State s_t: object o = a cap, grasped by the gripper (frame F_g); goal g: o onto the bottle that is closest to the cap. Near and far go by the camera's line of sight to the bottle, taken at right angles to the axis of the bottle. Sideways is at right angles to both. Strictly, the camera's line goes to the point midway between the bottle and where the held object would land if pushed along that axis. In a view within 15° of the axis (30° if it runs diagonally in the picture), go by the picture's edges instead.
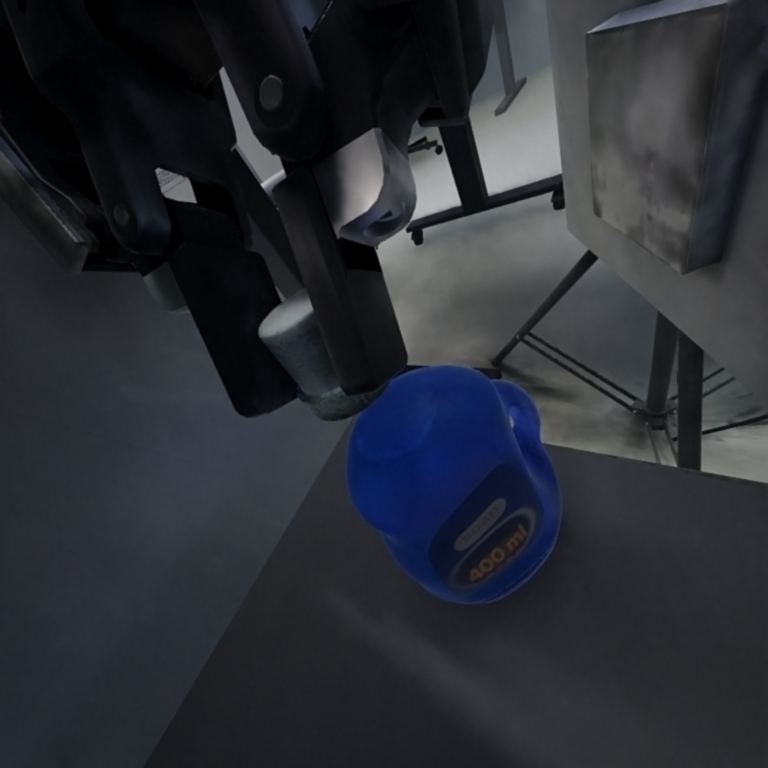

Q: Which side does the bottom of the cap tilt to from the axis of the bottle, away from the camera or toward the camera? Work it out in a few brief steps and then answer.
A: If it were straight, the cap would be seen about 55° from end-on
It's seen about 58° from end-on
Its top leans 58 - 55 = 3° away from the camera, so its bottom points toward the camera
So: toward
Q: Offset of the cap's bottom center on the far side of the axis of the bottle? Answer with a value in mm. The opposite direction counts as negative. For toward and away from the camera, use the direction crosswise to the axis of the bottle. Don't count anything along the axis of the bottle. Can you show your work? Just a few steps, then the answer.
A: Bottom at (352, 383), bottle at (398, 396)
Gap along the axis ≈ 8.6 mm
Pushed straight on, it lands at (368, 402)
Its miss has a component of 12.8 px away from the camera
Scale that way ≈ 2.38 px/mm
Offset = 12.8 / 2.38 = 5.4 mm
So: 5.4
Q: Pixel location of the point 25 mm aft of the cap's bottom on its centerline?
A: (292, 306)
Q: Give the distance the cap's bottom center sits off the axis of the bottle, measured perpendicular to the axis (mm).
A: 9.4 mm
